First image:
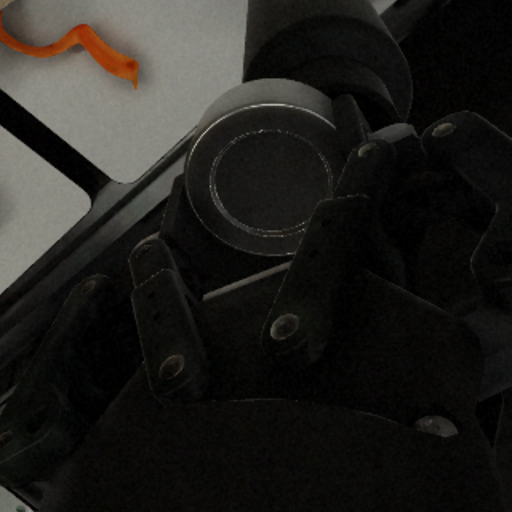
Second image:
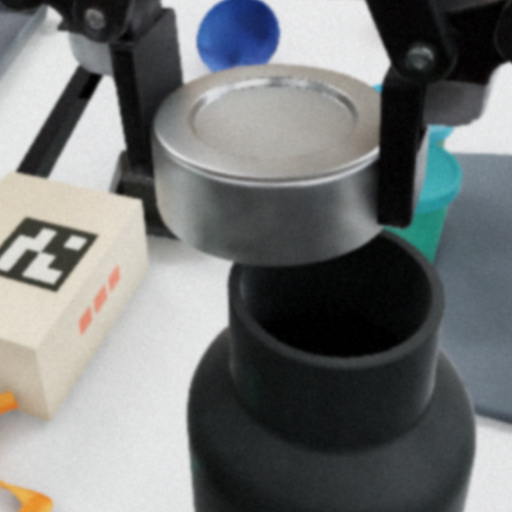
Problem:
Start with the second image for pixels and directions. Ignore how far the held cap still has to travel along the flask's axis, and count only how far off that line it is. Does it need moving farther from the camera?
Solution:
No.
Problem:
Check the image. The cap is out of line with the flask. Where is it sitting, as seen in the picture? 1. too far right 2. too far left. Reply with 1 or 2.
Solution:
2
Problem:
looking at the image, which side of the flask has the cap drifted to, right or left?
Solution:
left
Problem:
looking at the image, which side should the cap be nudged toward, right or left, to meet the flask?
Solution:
right
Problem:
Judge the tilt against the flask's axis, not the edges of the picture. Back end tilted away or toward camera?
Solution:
away
